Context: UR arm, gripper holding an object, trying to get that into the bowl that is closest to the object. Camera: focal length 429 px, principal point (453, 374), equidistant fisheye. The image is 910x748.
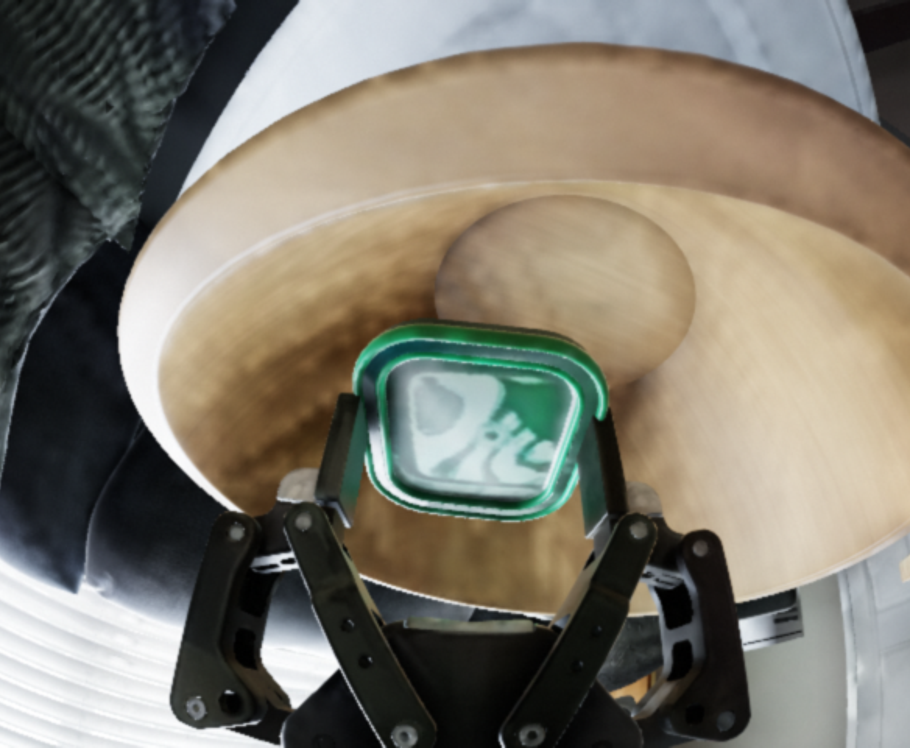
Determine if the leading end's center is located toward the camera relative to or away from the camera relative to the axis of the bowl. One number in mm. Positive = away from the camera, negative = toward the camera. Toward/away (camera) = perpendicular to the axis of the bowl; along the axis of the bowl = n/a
-33.6

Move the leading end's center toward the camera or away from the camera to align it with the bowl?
away

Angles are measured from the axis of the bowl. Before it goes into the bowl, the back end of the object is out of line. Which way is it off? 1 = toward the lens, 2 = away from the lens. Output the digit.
1

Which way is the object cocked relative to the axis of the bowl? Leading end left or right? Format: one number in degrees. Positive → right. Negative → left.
-1

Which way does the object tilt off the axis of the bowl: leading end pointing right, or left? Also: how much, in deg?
left, 1°

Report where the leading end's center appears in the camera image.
(476, 429)

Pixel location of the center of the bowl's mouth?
(552, 443)

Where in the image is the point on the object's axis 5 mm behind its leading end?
(474, 440)

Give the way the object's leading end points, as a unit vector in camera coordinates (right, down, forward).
[0.11, -0.65, 0.75]

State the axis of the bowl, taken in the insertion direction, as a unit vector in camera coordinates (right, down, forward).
[0.11, -0.79, 0.61]

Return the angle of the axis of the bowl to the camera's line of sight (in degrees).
61°

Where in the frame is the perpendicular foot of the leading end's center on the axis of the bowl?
(552, 472)

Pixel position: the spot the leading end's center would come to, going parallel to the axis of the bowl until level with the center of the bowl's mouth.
(478, 397)

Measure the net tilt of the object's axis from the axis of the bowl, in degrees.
12°
